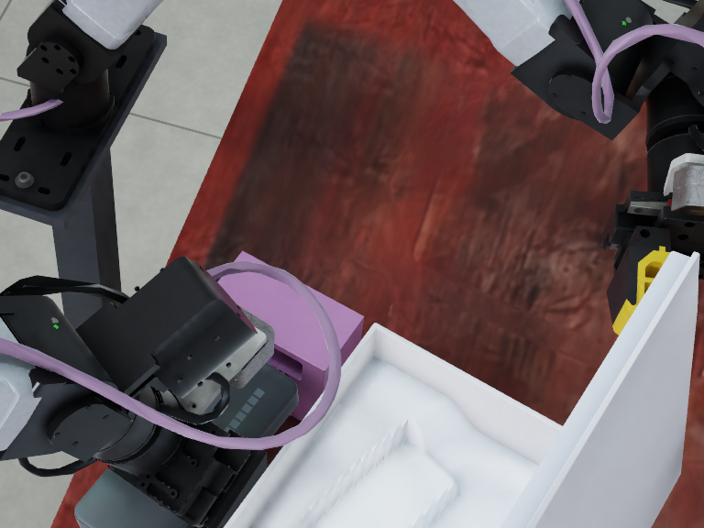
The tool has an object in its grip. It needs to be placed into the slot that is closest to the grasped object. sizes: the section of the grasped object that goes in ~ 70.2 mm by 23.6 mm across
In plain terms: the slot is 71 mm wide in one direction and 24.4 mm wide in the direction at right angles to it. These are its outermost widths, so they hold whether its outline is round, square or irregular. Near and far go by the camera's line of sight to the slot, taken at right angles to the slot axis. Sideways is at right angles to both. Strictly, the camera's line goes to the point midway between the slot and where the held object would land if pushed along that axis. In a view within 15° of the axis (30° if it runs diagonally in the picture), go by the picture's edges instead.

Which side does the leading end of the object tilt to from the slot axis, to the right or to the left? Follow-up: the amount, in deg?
right, 3 degrees
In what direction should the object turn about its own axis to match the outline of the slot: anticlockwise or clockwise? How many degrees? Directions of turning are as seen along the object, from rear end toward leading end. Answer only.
clockwise, 3 degrees
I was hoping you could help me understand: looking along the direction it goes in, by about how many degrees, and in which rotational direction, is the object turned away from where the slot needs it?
3° counterclockwise
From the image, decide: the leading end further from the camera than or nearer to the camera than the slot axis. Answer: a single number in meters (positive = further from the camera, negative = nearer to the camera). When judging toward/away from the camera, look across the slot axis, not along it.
0.0023
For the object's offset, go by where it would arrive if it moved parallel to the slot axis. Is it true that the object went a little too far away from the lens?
Yes
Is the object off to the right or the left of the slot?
It's off to the right.
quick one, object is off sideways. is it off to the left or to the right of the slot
to the right
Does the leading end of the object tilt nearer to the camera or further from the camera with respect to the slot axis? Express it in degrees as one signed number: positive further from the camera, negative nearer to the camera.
-8
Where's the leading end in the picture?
(263, 365)
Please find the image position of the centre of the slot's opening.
(259, 349)
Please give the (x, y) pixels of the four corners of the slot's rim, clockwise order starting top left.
(217, 316), (302, 363), (301, 381), (217, 334)
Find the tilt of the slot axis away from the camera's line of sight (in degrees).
63 degrees
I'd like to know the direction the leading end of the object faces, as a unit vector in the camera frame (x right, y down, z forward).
[0.59, -0.71, 0.39]
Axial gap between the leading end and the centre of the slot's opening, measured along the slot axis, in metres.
0.0072 m
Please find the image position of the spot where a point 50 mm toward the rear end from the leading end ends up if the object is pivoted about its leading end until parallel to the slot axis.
(224, 417)
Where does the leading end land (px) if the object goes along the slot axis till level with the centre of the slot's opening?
(268, 358)
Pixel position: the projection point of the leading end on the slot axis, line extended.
(253, 356)
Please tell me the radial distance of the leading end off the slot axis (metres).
0.0097 m
